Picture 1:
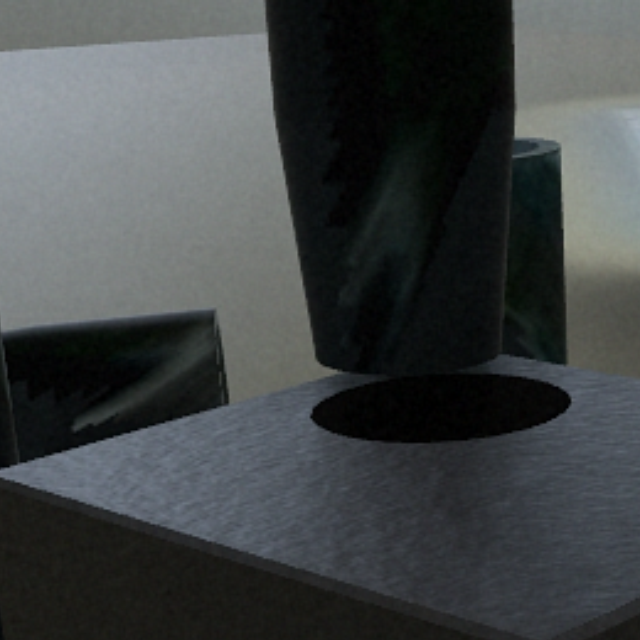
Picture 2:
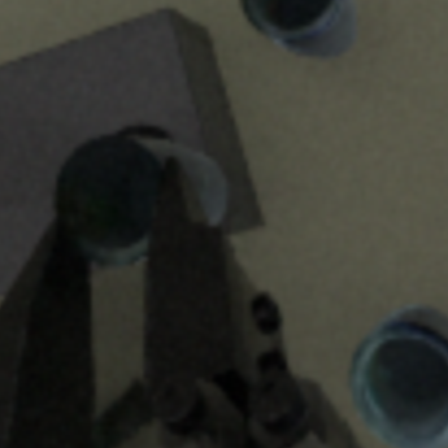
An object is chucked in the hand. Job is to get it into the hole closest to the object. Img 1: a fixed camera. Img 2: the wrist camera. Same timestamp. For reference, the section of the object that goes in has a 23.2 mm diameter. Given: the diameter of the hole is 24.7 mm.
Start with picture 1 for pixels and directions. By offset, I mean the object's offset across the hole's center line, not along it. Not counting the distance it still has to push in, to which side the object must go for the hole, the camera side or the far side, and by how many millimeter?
To the camera side, 13.5 mm.
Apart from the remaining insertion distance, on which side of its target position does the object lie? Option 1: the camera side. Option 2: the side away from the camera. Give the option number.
2
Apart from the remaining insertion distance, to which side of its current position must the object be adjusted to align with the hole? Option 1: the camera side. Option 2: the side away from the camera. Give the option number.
1
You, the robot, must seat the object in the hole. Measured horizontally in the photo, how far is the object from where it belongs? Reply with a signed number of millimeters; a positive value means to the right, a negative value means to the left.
-2.8 mm
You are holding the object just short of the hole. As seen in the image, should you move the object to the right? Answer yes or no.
Yes
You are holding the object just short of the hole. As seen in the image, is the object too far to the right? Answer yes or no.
No
